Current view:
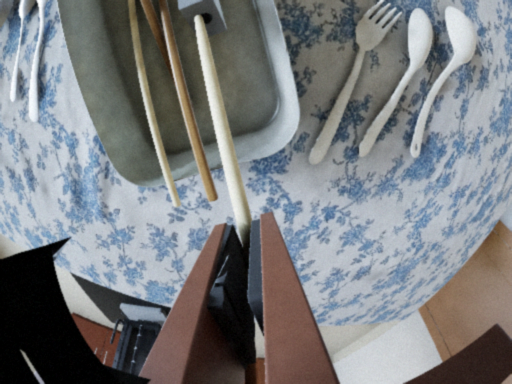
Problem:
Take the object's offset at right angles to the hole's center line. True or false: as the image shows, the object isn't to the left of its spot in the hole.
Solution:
False
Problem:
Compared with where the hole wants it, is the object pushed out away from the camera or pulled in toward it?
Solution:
Pulled in
